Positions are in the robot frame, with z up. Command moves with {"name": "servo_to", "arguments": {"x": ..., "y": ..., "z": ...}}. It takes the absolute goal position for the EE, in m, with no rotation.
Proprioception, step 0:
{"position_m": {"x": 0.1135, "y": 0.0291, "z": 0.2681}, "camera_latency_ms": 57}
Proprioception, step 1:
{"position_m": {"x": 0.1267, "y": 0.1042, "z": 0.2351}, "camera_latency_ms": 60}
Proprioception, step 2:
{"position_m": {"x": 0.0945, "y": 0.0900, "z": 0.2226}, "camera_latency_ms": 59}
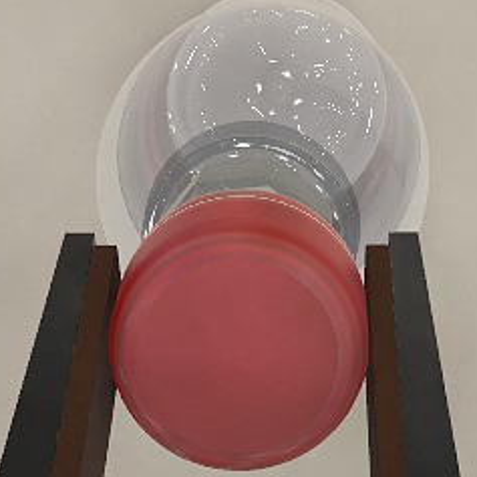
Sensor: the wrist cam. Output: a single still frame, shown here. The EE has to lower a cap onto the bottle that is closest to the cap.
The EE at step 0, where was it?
{"x": 0.1135, "y": 0.0291, "z": 0.2681}
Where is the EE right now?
{"x": 0.0945, "y": 0.0900, "z": 0.2226}
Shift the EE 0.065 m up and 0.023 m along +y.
{"name": "servo_to", "arguments": {"x": 0.0945, "y": 0.1130, "z": 0.2876}}
